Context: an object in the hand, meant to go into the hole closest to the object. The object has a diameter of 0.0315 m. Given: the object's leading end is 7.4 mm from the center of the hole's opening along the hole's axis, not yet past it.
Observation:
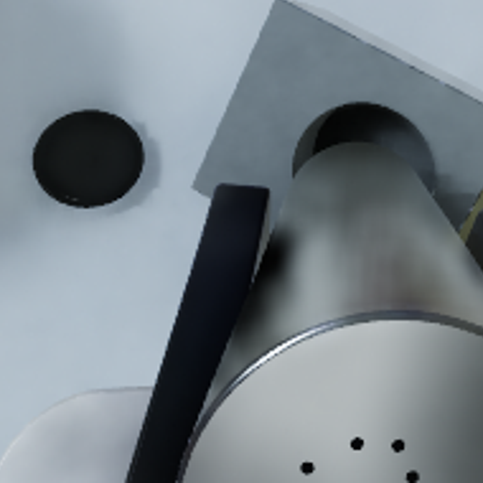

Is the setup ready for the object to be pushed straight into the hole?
Not yet. Swing the object's rear end 14° left, pivoting on its leading end. Shift the object 7 mm up in the image. Then push it straight in.
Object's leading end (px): [356, 212]
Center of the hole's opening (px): [362, 175]
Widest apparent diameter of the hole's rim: 147 px
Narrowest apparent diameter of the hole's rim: 140 px
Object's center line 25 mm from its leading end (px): [361, 254]
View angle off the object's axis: 17°
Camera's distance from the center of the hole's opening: 12.3 cm
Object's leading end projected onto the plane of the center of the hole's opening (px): [363, 203]
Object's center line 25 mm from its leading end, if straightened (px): [326, 255]
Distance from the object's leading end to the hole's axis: 7 mm
